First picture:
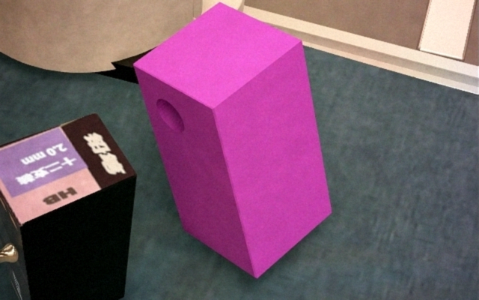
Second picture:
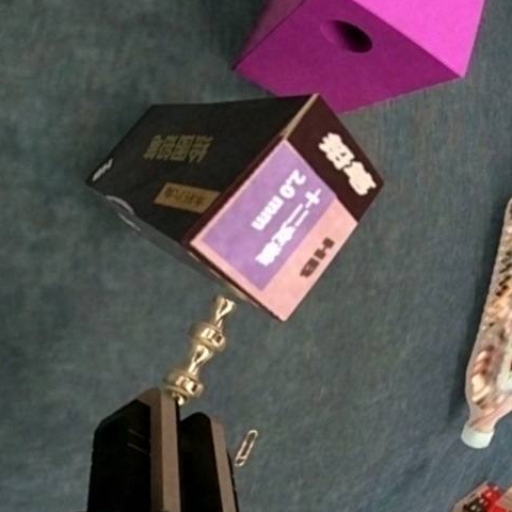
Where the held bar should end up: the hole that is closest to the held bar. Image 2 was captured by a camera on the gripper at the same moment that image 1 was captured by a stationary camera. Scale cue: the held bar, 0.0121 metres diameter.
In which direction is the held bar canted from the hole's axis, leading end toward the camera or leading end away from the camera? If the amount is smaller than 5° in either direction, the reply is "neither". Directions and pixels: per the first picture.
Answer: away
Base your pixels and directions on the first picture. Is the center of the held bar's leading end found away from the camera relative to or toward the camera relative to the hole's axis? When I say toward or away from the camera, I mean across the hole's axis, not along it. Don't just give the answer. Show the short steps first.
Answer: The first picture: leading end at (15, 251), hole at (170, 115)
The second picture: leading end at (226, 298), hole at (346, 36)
Let g be the gap along the axis, d the offset away from the first picture's camera, and s the offset downward in the first picture
s ≈ 6.0 mm
In the first picture it looks 84.1 mm out along the axis: 0.92 g + 0.4 d = 84.1
In the second picture it looks 0.0 mm across the axis (right is positive): -0.9 d + 0.44 s = 0.0
Solving: g = 90.1 mm, d = 2.9 mm
Answer: away
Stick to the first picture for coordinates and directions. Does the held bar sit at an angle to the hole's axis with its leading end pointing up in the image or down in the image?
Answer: down
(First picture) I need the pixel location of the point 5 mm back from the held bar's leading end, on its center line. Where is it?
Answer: (4, 254)
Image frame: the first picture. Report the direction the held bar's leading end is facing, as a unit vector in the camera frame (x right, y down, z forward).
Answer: [0.80, -0.22, 0.57]
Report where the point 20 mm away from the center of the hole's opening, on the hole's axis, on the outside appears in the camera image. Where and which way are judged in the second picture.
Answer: (324, 88)
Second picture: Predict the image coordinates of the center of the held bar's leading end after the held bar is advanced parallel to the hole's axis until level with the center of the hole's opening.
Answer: (342, 45)
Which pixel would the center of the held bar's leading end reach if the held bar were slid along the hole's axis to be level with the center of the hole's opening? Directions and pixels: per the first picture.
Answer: (176, 128)
